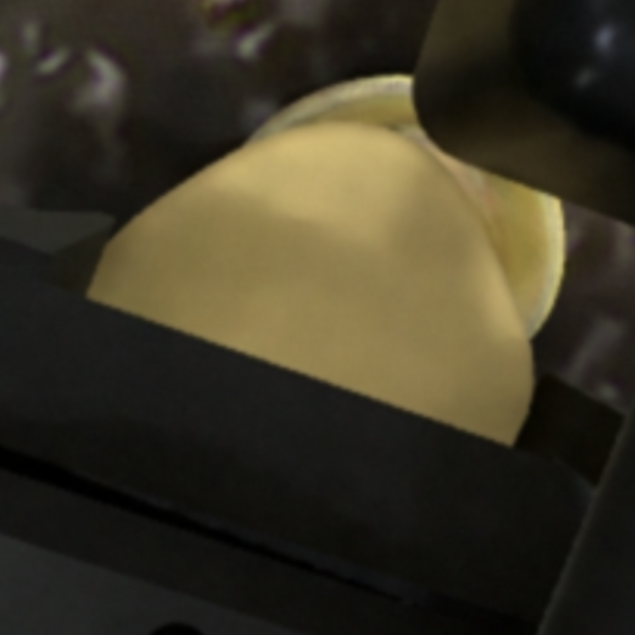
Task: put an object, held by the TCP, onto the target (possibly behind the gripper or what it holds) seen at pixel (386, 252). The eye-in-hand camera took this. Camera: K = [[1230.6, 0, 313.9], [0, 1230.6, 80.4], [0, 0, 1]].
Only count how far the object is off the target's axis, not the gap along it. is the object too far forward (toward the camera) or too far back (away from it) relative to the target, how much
too far back, 11 mm
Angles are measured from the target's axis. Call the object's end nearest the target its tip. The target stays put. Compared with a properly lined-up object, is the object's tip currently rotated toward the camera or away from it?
The tip is rotated 3° toward the camera.
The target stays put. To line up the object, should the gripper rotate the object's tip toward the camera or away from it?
Rotate the tip 3° away from the camera.
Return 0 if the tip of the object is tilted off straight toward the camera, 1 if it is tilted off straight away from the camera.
0
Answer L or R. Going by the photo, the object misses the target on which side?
L
